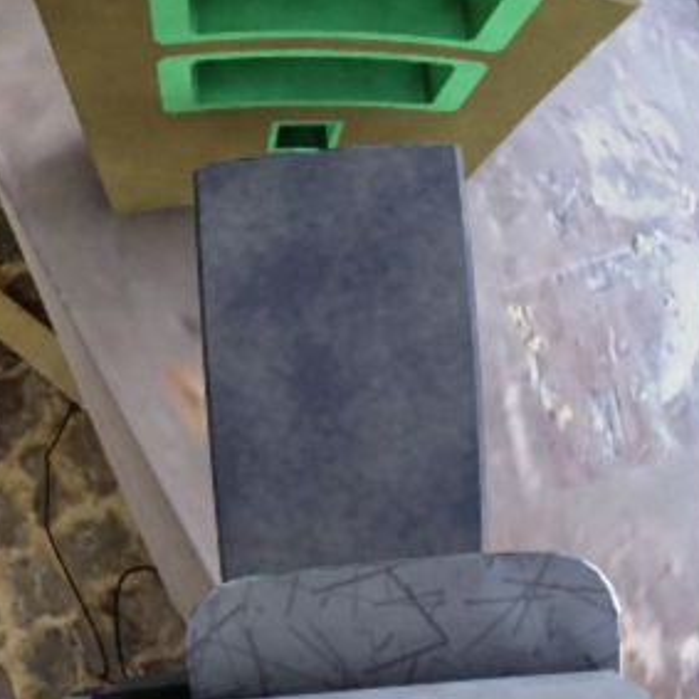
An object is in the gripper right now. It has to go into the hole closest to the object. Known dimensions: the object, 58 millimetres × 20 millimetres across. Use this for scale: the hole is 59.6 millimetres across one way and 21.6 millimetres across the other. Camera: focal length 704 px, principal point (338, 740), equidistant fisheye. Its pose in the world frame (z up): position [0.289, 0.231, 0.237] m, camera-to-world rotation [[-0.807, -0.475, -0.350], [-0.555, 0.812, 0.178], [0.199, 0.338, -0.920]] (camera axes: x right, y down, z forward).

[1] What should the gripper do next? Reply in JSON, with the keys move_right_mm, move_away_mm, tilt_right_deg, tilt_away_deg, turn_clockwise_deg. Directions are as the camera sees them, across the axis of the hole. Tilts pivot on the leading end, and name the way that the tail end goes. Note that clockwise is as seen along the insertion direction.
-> {"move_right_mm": 0.1, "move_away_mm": -0.2, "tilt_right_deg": 1, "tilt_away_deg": 0, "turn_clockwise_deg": 14}

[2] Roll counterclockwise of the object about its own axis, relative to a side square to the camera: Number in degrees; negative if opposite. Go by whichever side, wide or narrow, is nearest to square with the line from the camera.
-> 3.5

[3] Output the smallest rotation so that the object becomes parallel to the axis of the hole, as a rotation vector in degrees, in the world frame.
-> [0, 0, 1]
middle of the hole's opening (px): (320, 79)
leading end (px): (328, 163)
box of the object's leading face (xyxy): [191, 139, 461, 195]
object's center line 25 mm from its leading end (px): (335, 258)

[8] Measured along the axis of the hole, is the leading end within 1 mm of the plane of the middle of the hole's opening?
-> no
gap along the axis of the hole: 25.2 mm
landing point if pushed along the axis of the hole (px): (320, 79)
